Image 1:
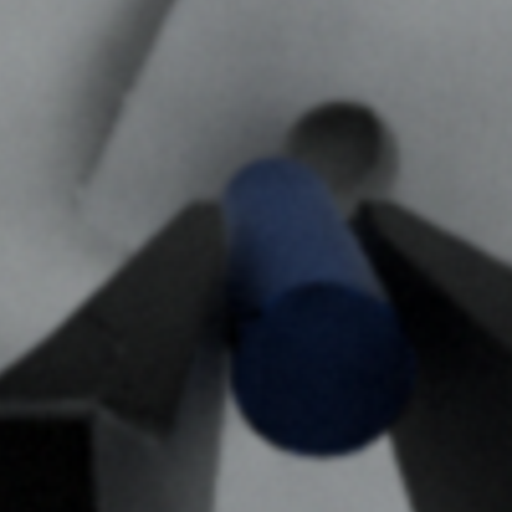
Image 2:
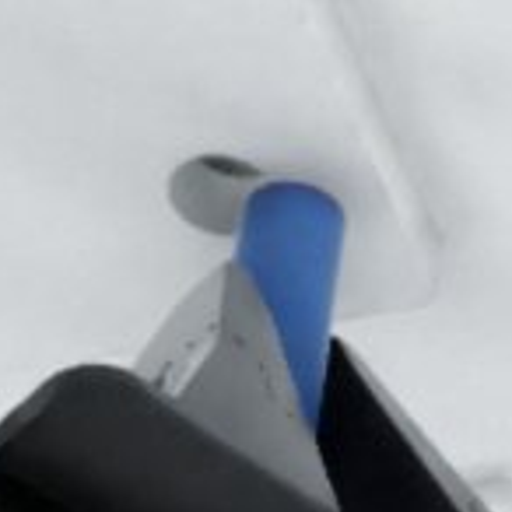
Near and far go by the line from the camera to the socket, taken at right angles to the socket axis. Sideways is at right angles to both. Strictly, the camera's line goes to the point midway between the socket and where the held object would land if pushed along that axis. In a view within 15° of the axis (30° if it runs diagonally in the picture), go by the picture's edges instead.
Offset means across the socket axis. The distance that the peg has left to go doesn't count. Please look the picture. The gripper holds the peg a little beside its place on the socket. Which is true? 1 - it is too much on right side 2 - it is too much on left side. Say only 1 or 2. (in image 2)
1
